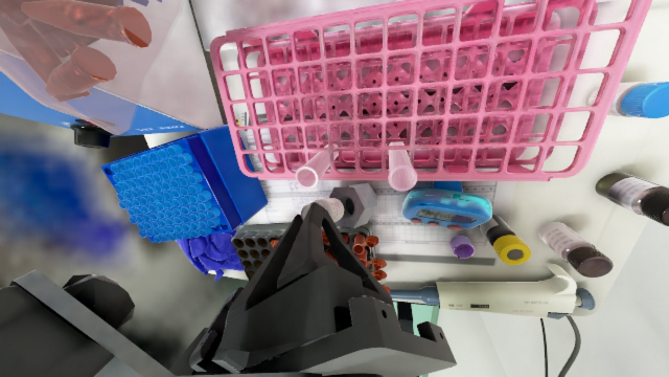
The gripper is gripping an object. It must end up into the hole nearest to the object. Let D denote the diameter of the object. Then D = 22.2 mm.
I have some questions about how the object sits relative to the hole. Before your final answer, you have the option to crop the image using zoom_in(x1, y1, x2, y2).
zoom_in(290, 180, 400, 290)
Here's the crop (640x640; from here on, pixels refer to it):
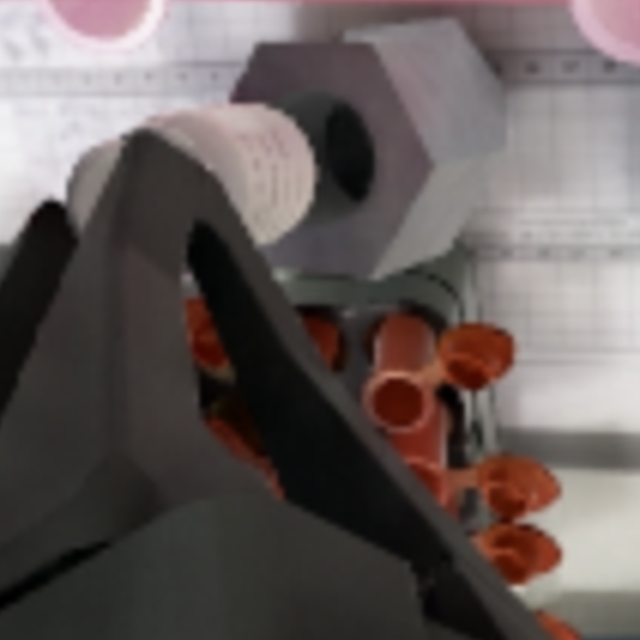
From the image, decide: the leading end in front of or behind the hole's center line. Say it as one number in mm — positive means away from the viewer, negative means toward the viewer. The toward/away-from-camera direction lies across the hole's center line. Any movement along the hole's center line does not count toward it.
+3.8
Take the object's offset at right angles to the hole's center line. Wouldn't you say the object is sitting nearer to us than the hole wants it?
No
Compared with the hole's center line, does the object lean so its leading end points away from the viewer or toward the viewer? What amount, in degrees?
Away, 5°
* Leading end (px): (257, 171)
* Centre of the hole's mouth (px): (313, 157)
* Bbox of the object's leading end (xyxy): [199, 104, 317, 239]
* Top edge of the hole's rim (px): (300, 90)
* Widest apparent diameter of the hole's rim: 138 px
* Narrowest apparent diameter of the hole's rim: 119 px
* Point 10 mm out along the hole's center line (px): (283, 163)
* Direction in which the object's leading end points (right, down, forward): [0.45, 0.00, 0.89]
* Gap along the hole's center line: 12.3 mm
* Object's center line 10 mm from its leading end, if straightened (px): (223, 177)
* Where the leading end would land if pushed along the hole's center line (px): (294, 164)
